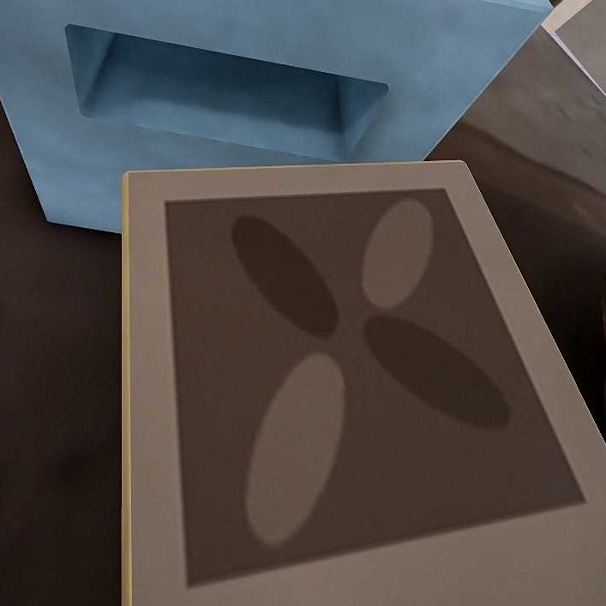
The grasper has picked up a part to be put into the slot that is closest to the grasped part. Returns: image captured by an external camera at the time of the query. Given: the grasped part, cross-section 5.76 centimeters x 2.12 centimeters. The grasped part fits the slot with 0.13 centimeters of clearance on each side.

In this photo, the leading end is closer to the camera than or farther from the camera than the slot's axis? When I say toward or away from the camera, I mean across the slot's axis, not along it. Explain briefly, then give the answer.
Leading end at [289, 194], slot at [222, 102]
Gap along the axis ≈ 18.9 mm
Pushed straight in, it lands at [291, 117]
Its miss has a component of 10.7 px farther from the camera
Scale that way ≈ 3.54 px/mm
Offset = 10.7 / 3.54 = 3.0 mm
So: Farther
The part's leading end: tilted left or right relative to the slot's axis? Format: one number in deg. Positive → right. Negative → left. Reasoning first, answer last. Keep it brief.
Leading end at [289, 194]
50 mm back along its center line: [376, 565]
If it were straight, that would be at [283, 576]
The difference has a component of 103.0 px right
At about 9.03 px/mm, that's 103.0 / 9.03 = 11.4 mm
Its rear end leans asin(11.4 / 50) = 13° that way, so its leading end points left
So: -13
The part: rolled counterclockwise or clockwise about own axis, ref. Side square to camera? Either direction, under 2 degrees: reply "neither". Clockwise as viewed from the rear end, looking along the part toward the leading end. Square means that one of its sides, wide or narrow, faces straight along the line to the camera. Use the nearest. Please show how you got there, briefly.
Across its leading end, its midline runs from [125, 201] to [433, 187]
Square to the camera, that would run from [139, 227] to [456, 157]
So it's rolled about 21° clockwise
So: Clockwise
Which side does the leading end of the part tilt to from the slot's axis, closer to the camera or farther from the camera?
Closer
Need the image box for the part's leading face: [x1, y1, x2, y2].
[121, 156, 467, 228]
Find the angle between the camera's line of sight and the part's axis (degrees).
64
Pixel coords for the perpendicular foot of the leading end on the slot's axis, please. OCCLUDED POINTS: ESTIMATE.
[211, 177]
